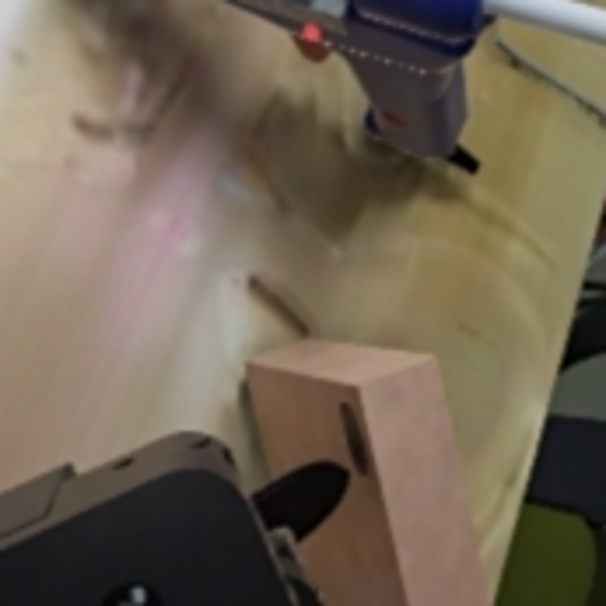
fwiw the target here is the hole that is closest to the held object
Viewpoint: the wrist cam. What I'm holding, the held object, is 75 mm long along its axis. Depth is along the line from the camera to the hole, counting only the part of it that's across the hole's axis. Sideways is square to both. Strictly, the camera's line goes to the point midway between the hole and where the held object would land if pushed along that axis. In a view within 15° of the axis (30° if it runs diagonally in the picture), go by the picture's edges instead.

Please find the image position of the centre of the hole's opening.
[354, 439]
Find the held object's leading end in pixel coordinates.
[344, 470]
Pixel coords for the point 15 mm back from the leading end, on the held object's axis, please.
[294, 504]
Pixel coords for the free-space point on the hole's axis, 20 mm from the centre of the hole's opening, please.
[280, 469]
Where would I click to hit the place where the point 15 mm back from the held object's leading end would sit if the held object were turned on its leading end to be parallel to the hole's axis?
[289, 495]
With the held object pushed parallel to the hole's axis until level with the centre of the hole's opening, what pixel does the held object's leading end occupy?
[361, 463]
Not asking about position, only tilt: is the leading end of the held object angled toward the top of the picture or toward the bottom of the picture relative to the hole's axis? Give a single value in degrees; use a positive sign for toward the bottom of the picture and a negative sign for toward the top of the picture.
-9
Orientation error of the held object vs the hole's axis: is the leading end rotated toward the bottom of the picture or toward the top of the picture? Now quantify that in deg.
9° up
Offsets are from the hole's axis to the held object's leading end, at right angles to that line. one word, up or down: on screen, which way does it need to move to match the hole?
up
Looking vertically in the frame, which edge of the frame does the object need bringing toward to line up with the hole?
The top edge
